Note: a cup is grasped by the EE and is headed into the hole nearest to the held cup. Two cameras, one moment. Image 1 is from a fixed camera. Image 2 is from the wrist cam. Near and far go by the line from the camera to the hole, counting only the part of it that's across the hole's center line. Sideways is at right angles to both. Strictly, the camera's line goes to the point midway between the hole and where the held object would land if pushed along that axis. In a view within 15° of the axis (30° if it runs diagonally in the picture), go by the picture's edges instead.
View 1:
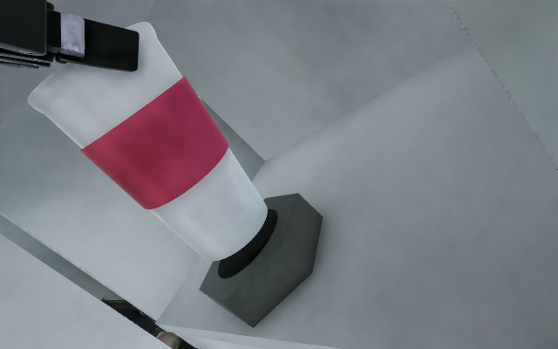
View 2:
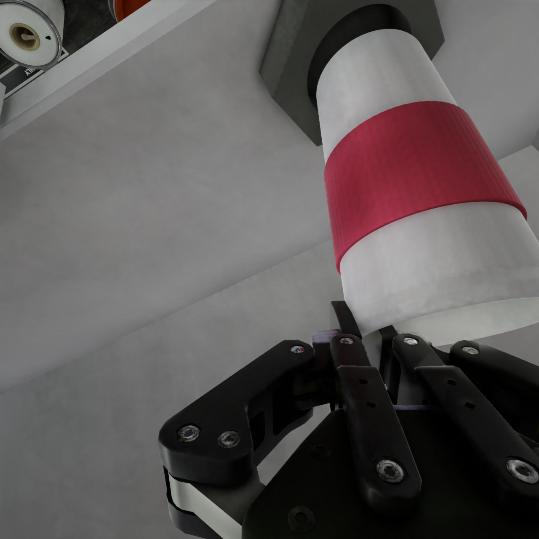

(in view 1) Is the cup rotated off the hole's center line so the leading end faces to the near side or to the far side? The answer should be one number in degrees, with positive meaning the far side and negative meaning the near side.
10
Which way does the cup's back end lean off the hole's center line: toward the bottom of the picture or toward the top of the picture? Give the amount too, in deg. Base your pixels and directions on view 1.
Up, 8°
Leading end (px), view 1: (234, 229)
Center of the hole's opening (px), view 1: (247, 241)
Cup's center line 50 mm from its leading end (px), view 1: (197, 185)
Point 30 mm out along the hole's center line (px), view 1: (221, 219)
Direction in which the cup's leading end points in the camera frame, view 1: [0.52, 0.75, 0.40]
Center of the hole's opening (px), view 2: (359, 69)
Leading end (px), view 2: (368, 83)
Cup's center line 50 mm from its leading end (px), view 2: (388, 143)
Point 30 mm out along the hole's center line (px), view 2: (379, 94)
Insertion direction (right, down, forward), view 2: [-0.28, -0.82, 0.50]
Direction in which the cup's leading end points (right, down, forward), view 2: [-0.11, -0.91, 0.41]
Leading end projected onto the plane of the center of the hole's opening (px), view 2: (358, 70)
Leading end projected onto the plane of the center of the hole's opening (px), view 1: (247, 241)
